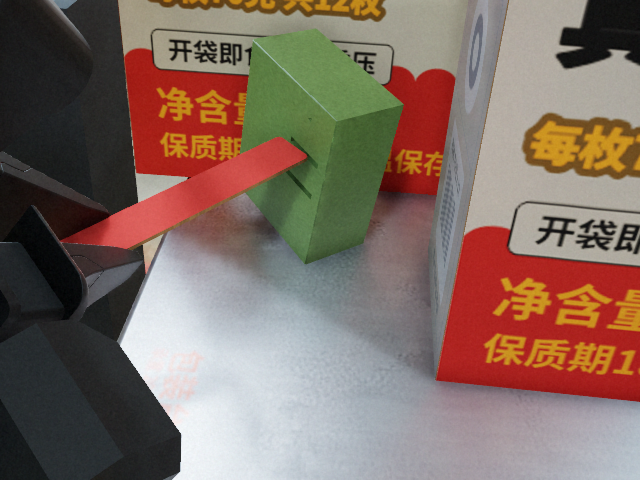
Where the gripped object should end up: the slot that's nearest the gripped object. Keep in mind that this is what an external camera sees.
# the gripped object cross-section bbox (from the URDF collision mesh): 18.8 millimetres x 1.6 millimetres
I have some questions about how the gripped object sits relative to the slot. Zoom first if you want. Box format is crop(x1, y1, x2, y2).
crop(80, 0, 340, 260)
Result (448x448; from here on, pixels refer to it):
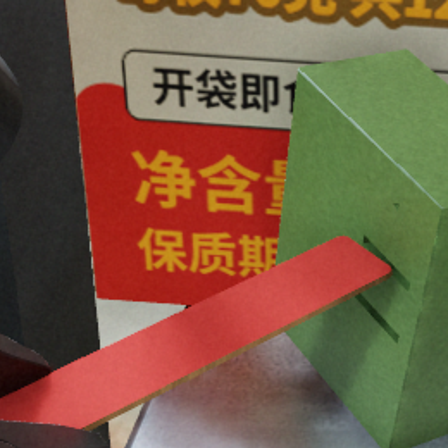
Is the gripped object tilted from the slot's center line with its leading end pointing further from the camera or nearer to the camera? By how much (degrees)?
0°
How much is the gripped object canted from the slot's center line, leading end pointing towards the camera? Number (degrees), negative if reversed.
0
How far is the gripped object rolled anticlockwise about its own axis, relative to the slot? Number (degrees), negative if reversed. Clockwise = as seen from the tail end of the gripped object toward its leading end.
6
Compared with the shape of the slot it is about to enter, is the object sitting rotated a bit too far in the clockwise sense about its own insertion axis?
No
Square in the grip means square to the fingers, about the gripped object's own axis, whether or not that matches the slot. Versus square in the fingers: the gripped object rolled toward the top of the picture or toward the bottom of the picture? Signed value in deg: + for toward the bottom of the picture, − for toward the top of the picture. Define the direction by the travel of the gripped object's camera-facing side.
-19
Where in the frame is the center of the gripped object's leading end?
(369, 254)
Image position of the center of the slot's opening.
(386, 263)
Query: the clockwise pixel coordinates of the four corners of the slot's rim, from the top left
(364, 234), (410, 283), (408, 292), (362, 243)
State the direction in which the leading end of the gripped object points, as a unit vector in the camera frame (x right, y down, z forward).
[0.76, -0.44, 0.48]
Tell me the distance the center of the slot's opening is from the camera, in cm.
29.3 cm
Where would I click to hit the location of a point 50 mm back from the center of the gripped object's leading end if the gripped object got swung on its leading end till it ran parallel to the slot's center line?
(173, 306)
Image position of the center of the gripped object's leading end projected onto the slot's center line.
(371, 266)
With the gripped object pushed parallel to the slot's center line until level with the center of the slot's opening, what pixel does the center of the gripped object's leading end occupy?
(383, 250)
